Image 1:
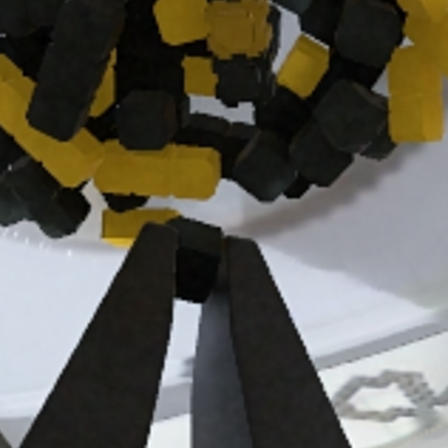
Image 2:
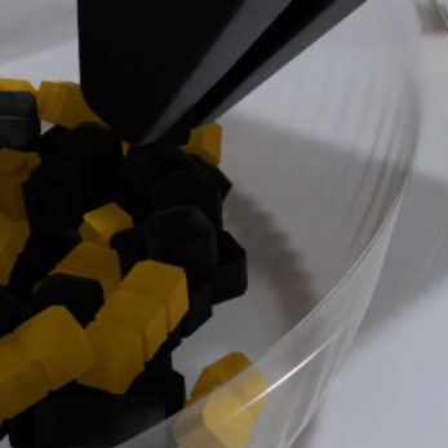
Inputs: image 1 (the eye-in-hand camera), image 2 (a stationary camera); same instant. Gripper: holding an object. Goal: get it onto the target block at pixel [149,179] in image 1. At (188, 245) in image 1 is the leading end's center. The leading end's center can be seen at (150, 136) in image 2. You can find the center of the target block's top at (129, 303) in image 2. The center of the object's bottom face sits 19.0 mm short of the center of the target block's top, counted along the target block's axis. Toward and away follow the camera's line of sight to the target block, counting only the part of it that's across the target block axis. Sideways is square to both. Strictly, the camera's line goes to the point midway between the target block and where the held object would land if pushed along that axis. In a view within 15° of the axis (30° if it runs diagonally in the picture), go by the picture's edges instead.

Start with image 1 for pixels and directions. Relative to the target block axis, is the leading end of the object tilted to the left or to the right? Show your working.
Leading end at (188, 245)
10 mm back along its center line: (190, 295)
If it were straight, that would be at (169, 289)
The difference has a component of 21.2 px to the right
At about 8.23 px/mm, that's 21.2 / 8.23 = 2.6 mm
Its rear end leans asin(2.6 / 10) = 15° that way, so its leading end points to the left
Answer: Left
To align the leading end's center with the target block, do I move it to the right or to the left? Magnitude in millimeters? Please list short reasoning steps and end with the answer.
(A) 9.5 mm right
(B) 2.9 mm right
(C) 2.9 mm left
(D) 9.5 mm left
Leading end at (188, 245), target block at (149, 179)
Gap along the axis ≈ 19.0 mm
Pushed straight on, it lands at (214, 181)
Its miss has a component of 58.6 px to the right
Scale that way ≈ 6.14 px/mm
Offset = 58.6 / 6.14 = 9.5 mm
Answer: D
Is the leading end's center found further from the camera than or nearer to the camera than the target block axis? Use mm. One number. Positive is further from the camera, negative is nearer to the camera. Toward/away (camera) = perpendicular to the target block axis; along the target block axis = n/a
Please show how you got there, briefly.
Image 1: leading end at (188, 245), target block at (149, 179)
Image 2: leading end at (150, 136), target block at (129, 303)
Let g be the gap along the axis, d the offset away from image 1's camera, and s the offset to the right in image 1
s ≈ 9.5 mm
In image 1 it looks 4.9 mm out along the axis: 0.53 g + 0.84 d - 0.07 s = 4.9
In image 2 it looks 20.9 mm out along the axis: 0.79 g - 0.52 d + 0.33 s = 20.9
Solving: g = 19.0 mm, d = -5.3 mm
Answer: -5.3
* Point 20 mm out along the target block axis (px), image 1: (109, 244)
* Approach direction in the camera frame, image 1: [0.26, -0.33, 0.91]
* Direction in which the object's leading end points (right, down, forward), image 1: [0.01, -0.41, 0.91]
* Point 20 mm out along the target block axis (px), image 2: (113, 175)
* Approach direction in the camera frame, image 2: [0.04, 0.74, 0.67]
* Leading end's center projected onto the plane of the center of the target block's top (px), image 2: (162, 255)
